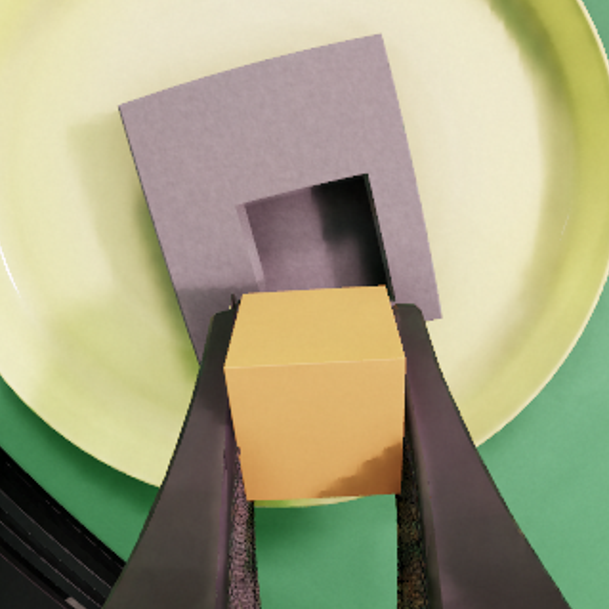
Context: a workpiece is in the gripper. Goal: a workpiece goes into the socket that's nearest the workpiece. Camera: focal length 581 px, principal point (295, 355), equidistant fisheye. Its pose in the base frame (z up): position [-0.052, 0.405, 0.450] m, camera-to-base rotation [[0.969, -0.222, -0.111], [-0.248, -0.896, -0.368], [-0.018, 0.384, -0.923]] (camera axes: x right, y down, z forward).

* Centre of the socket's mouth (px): (317, 253)
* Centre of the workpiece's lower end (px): (317, 352)
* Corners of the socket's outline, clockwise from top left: (235, 205), (367, 172), (396, 301), (270, 330)
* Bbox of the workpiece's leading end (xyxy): [242, 285, 385, 411]
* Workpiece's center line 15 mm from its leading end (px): (318, 390)
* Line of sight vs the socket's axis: 13°
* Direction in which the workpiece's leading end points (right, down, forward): [0.02, -0.50, 0.87]
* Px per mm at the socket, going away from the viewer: 4.2
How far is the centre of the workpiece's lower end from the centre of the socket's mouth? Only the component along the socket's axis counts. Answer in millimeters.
Can't tell exactly when looking along the axis: probably 5 to 19 mm. A side view would help.
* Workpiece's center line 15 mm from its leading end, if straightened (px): (319, 382)
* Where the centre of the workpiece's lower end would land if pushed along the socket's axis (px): (316, 329)
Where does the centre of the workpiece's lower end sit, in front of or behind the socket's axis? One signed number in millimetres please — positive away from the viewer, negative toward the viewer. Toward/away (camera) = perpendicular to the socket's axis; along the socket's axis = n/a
18.7
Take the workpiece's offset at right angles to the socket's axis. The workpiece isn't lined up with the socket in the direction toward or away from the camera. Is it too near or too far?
Too far
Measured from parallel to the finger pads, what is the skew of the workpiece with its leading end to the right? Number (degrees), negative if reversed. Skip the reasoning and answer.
0
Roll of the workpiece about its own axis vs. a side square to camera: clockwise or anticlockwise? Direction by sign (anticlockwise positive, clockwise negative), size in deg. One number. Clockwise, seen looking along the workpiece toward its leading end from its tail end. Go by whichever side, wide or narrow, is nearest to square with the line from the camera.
3
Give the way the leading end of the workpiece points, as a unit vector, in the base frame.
[0.04, 0.12, -0.99]
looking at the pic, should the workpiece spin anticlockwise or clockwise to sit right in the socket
anticlockwise
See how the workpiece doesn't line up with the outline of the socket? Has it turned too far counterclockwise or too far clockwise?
clockwise
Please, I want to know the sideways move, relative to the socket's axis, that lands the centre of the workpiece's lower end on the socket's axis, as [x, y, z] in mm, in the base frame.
[4.6, 18.1, 0.0]
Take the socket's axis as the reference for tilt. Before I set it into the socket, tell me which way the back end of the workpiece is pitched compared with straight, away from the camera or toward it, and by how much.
Away from the camera by 7°
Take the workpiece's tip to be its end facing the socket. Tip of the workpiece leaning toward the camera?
Yes
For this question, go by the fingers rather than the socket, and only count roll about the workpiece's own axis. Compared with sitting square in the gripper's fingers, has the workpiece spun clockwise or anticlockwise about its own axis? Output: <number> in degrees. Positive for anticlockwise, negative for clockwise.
0
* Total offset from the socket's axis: 18.7 mm
